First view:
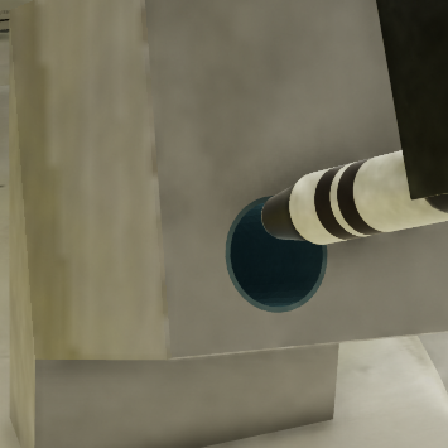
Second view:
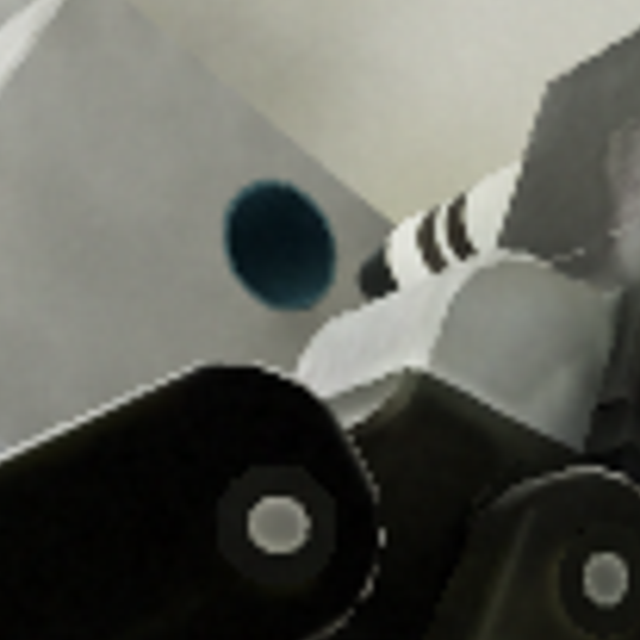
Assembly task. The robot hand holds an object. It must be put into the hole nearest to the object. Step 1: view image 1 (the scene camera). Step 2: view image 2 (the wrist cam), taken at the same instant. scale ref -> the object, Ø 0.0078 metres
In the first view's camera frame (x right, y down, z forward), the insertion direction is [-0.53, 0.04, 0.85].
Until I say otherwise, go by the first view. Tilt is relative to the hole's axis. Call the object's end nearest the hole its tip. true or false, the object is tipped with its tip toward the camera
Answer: true

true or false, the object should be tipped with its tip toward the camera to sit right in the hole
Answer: false

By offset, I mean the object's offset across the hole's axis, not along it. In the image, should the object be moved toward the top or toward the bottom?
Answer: Bottom

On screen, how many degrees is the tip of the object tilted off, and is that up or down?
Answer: 3°, down

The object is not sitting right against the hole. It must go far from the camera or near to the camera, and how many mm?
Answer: Far from the camera, by 6 mm.

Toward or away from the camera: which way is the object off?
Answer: Toward the camera

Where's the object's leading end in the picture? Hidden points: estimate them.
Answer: (275, 218)

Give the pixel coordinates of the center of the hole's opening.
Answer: (277, 254)

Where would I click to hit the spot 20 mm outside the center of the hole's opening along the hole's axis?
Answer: (367, 245)

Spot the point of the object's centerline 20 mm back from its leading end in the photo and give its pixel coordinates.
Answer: (381, 194)

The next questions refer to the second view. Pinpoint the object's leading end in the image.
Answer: (374, 283)

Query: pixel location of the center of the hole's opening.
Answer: (281, 245)

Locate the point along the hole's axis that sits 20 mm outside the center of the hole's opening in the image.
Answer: (404, 186)

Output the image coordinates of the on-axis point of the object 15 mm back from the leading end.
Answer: (464, 240)

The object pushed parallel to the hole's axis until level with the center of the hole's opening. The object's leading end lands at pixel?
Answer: (309, 309)

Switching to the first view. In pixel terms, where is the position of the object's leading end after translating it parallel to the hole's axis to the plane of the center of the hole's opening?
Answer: (231, 223)
